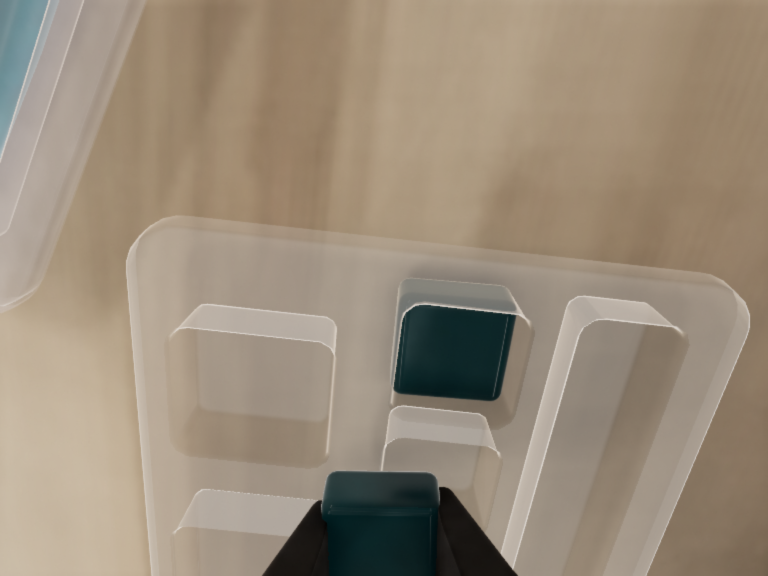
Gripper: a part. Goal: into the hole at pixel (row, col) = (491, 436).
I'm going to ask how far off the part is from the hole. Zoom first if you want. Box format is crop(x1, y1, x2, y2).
crop(210, 186, 600, 576)
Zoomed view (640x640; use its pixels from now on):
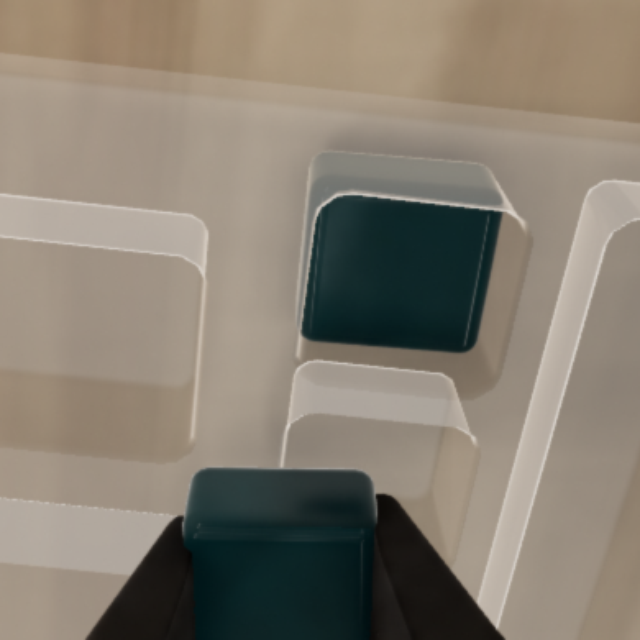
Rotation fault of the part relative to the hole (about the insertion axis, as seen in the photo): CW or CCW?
CCW
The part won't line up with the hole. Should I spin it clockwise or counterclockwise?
Spin it 7° clockwise.
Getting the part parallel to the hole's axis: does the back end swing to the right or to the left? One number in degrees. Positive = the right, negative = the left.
0
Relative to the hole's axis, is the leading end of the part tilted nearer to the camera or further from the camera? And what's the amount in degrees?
Further, 1°
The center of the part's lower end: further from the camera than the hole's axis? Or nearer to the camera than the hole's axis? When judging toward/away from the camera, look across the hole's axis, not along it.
Further
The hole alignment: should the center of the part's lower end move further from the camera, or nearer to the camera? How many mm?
Nearer, 1.3 mm
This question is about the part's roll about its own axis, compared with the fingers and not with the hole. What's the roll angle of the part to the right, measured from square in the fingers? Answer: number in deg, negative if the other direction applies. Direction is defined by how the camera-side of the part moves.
-1
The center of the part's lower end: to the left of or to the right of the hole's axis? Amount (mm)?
Left, 10.3 mm
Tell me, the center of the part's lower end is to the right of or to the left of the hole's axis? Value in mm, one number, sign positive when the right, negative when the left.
-10.3
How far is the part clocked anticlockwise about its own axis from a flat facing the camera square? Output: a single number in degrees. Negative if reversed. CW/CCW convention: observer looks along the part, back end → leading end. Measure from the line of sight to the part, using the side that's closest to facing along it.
2
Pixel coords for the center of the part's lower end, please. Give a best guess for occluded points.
(283, 529)
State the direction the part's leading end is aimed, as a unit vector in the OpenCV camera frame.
[0.03, -0.40, 0.92]
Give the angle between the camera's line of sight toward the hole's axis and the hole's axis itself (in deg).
44°
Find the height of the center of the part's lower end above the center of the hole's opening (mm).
3.0 mm
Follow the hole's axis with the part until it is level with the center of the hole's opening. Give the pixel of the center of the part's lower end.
(283, 510)
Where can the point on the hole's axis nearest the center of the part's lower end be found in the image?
(372, 520)
